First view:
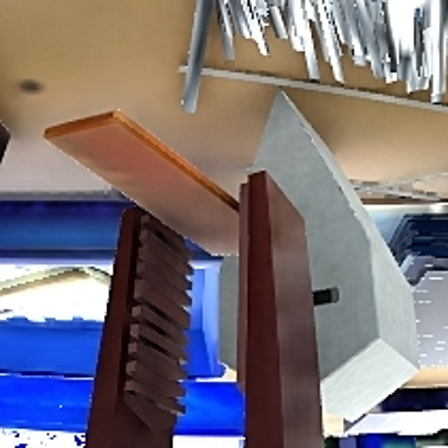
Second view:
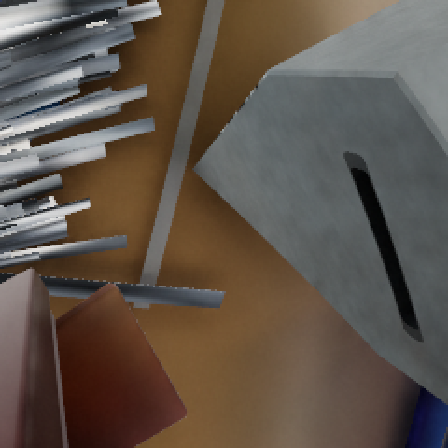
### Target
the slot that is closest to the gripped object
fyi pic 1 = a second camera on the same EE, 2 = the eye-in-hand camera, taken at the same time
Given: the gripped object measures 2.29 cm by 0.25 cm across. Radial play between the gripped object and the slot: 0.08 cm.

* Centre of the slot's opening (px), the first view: (292, 302)
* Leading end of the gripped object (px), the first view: (252, 249)
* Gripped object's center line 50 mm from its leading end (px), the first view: (129, 160)
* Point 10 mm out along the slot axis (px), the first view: (277, 292)
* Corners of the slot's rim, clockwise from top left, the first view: (254, 303), (331, 288), (332, 302), (254, 316)
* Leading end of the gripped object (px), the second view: (155, 352)
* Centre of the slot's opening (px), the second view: (387, 252)
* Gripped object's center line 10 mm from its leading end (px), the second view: (85, 394)
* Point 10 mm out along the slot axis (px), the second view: (327, 292)
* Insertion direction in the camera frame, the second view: [0.86, -0.51, -0.02]
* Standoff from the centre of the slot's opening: 32.2 mm
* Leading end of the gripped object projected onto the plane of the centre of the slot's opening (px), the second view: (362, 221)
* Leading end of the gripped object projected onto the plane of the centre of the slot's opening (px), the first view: (303, 287)

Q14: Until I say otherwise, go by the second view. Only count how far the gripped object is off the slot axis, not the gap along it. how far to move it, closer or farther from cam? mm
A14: closer, 1.5 mm

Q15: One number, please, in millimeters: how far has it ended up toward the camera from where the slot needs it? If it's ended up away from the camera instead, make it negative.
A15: -1.5 mm

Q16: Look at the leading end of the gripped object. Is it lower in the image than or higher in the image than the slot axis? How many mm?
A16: Higher, 5.1 mm

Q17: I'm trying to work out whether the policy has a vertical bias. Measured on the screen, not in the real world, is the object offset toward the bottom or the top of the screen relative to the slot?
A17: Top

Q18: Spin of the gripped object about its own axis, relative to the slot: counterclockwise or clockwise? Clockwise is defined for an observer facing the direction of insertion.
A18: Clockwise
